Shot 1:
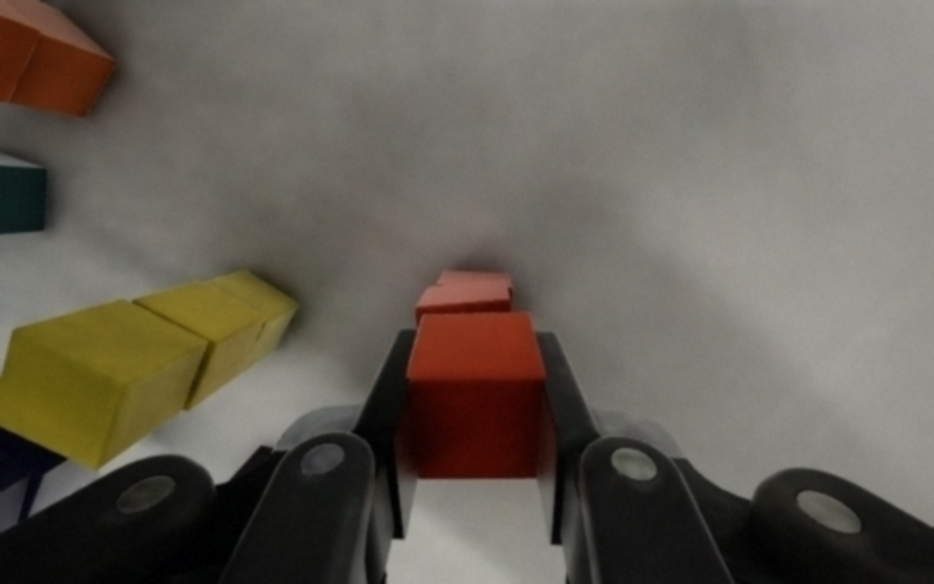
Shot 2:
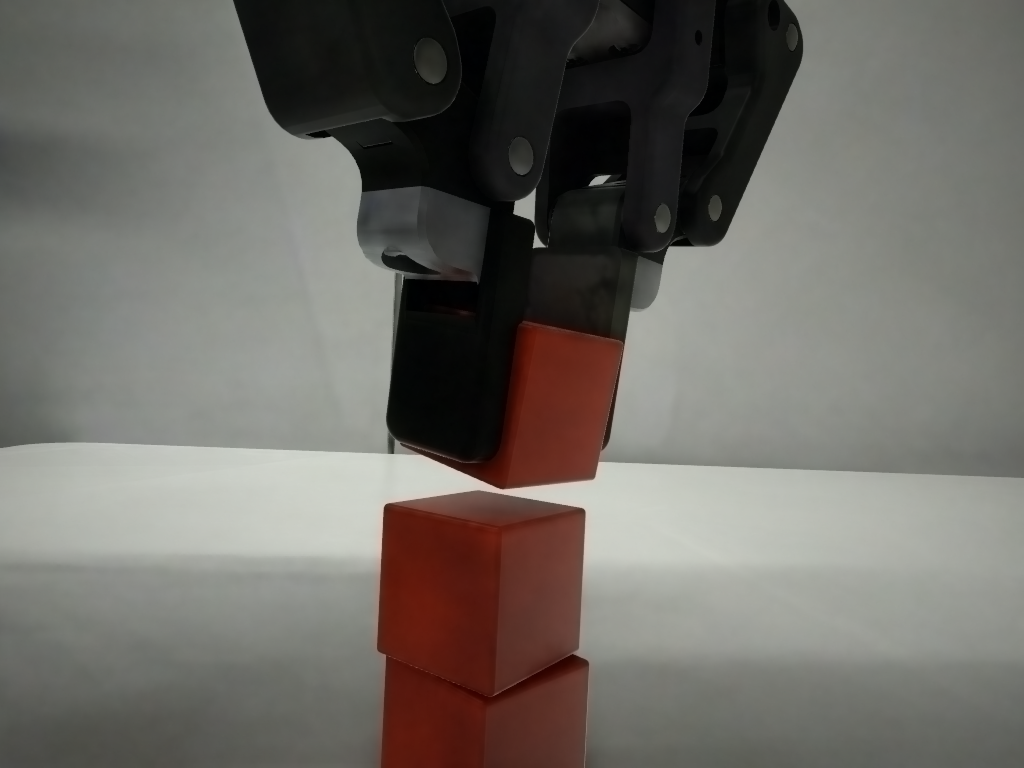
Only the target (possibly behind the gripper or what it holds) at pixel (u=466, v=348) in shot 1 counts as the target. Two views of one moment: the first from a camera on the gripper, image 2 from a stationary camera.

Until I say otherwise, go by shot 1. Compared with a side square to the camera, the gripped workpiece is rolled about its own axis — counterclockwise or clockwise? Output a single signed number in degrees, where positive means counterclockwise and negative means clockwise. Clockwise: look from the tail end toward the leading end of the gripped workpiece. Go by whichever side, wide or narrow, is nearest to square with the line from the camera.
+2
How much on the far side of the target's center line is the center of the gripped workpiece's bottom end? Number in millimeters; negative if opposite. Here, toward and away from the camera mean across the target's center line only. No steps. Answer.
-1
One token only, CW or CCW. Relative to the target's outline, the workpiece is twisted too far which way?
CW
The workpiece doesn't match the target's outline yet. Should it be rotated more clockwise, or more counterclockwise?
It should be rotated more counterclockwise.
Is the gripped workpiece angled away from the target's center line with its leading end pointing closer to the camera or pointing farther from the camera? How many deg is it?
closer, 10 deg
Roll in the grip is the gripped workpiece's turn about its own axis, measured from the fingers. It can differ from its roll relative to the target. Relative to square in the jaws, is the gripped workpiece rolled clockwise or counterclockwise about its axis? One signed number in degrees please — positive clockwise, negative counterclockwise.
-2
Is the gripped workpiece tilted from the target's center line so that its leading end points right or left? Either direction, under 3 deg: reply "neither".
neither
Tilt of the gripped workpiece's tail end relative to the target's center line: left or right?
right
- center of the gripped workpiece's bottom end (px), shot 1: (477, 357)
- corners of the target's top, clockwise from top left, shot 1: (413, 307), (511, 298), (518, 388), (425, 395)
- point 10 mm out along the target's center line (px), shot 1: (464, 364)
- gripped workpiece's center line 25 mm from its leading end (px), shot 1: (476, 431)
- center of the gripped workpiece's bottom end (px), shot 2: (497, 463)
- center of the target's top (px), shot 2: (486, 505)
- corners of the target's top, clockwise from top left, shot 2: (380, 502), (477, 488), (588, 507), (499, 528)
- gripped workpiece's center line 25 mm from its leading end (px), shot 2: (525, 325)
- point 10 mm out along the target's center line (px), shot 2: (489, 448)
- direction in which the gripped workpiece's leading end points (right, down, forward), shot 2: [-0.19, 0.98, 0.11]
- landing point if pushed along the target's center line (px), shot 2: (495, 503)
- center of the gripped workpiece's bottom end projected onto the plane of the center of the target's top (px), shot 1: (477, 346)
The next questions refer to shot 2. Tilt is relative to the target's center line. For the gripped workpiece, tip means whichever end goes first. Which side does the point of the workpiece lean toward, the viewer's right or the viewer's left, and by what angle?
The viewer's left, 8°
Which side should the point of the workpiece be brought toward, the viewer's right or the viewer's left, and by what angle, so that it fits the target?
The viewer's right, 8°
